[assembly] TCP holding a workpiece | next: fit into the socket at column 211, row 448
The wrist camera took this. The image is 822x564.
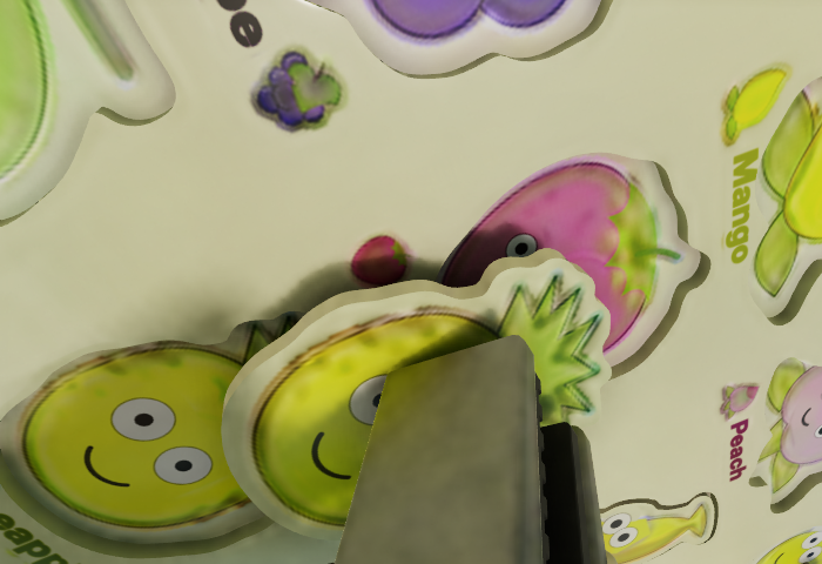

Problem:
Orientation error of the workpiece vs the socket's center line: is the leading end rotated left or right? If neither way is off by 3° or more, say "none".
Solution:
none
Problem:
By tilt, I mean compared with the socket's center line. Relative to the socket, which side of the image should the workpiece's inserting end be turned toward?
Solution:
Right
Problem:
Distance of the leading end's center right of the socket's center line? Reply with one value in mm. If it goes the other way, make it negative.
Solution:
36.5
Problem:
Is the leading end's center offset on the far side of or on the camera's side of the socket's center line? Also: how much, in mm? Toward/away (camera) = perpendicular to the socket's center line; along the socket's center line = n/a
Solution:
camera's side, 16.0 mm
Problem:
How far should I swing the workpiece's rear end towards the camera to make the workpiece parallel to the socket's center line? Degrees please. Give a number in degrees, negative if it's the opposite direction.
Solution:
0
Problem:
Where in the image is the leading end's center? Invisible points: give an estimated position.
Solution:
(431, 399)
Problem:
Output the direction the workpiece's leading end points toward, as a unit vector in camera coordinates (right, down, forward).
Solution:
[-0.28, -0.49, 0.83]
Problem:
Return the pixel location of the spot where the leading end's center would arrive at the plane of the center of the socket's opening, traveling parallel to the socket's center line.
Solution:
(417, 356)
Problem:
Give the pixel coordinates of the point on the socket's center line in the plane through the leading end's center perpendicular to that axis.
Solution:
(203, 500)
